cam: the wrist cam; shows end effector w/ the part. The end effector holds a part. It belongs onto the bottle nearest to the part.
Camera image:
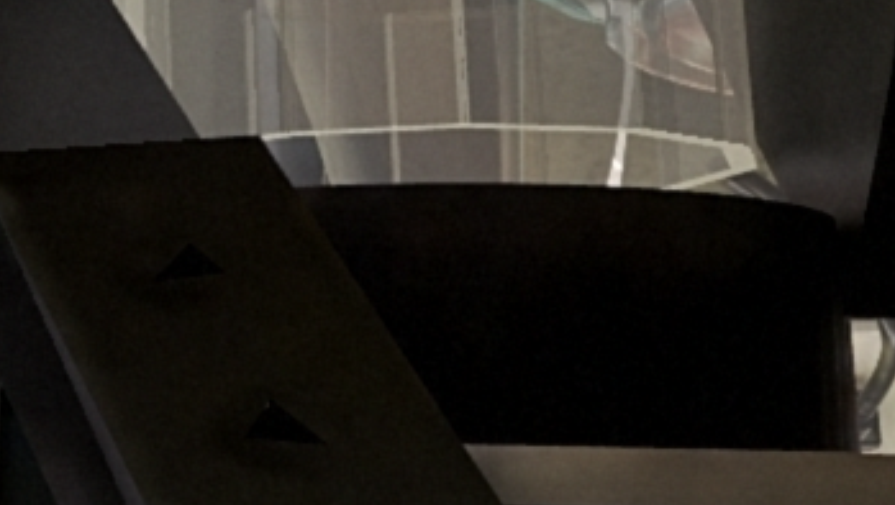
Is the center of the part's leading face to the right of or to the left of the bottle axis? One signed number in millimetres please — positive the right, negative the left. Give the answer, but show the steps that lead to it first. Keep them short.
Leading end at x=438, y=227, bottle at x=426, y=171
Gap along the axis ≈ 3.6 mm
Pushed straight on, it lands at x=434, y=160
Its miss has a component of 8.9 px to the right
Scale that way ≈ 18.73 px/mm
Offset = 8.9 / 18.73 = 0.5 mm
Answer: 0.5
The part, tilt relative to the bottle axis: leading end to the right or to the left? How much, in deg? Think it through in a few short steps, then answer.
Leading end at x=438, y=227
10 mm back along its center line: x=445, y=420
If it were straight, that would be at x=449, y=420
The difference has a component of 4.2 px to the left
At about 19.51 px/mm, that's 4.2 / 19.51 = 0.2 mm
Its back end leans asin(0.2 / 10) = 1° that way, so its leading end points to the right
Answer: right, 1°
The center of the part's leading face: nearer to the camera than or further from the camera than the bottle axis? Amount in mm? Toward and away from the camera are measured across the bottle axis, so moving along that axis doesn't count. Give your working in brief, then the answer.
Leading end at x=438, y=227, bottle at x=426, y=171
Gap along the axis ≈ 3.6 mm
Pushed straight on, it lands at x=434, y=160
Its miss has a component of 11.1 px nearer to the camera
Scale that way ≈ 2.45 px/mm
Offset = 11.1 / 2.45 = 4.5 mm
Answer: nearer, 4.5 mm
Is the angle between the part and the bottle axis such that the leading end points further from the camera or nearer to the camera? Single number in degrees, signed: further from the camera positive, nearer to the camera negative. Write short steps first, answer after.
If it were straight, the part would be seen about 84° from end-on
It's seen about 84° from end-on
Its back end leans 84 - 84 = 0°
Answer: 0
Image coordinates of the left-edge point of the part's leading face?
x=54, y=227
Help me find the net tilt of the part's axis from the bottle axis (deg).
1°
